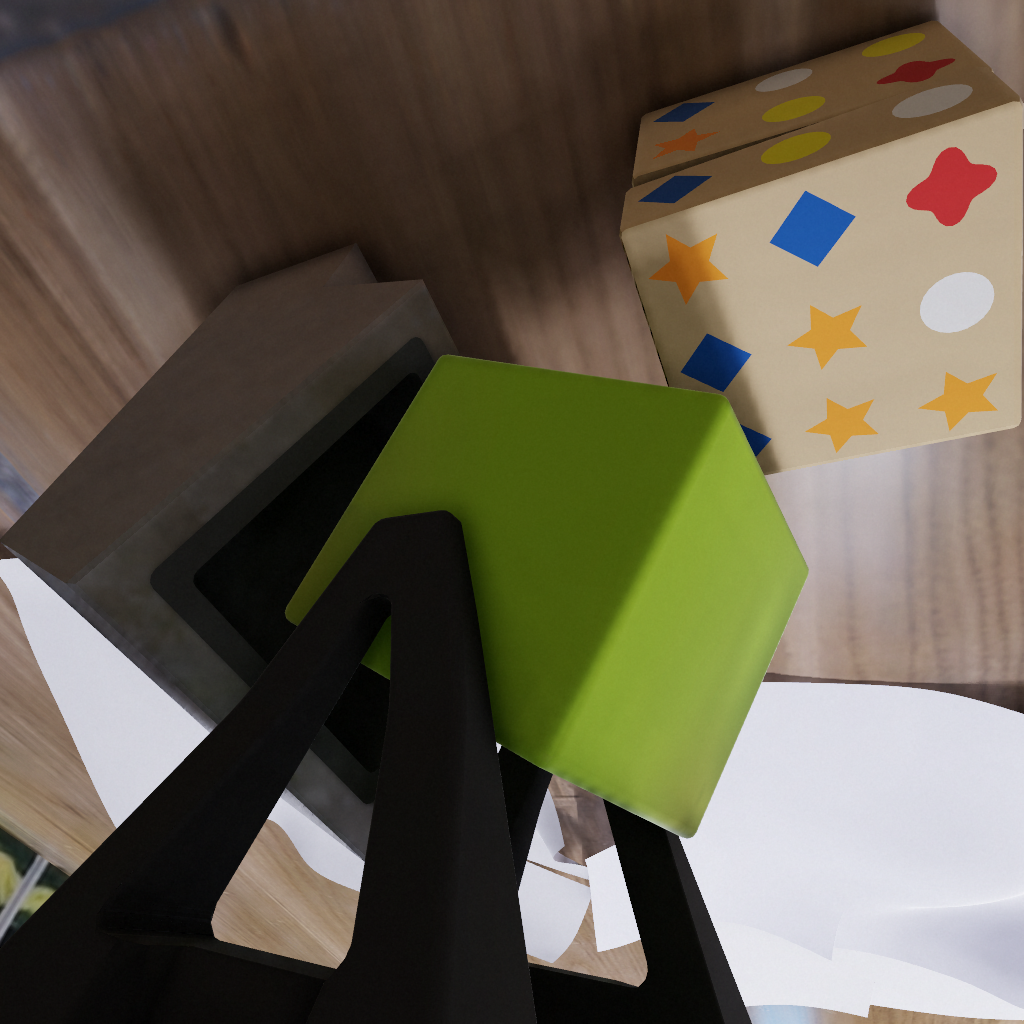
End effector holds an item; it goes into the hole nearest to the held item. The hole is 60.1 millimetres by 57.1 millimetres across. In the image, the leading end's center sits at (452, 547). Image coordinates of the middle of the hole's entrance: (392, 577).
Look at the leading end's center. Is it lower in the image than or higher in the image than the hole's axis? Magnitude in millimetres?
9 mm higher
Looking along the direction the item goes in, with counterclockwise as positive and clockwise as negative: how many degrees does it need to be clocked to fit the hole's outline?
-18°
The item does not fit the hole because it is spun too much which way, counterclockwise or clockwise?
counterclockwise
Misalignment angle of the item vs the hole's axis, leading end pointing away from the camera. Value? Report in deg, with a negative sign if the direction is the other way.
-3
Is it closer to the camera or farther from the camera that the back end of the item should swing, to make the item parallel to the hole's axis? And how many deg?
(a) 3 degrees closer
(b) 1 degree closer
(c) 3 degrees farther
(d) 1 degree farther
a
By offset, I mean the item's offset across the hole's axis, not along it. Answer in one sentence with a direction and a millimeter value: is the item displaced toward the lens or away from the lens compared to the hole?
It is displaced 5 mm away from the lens.
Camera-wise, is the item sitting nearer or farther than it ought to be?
farther
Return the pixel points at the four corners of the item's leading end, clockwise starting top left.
(439, 349), (573, 501), (462, 711), (276, 614)
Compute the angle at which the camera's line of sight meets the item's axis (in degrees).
47
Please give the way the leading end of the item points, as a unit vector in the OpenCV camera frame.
[-0.74, -0.23, 0.63]
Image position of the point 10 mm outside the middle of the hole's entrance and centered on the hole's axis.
(425, 588)
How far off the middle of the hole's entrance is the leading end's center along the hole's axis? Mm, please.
8 mm
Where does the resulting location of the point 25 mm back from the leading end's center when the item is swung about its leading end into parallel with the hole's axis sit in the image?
(547, 573)
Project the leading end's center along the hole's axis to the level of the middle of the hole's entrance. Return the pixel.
(425, 540)
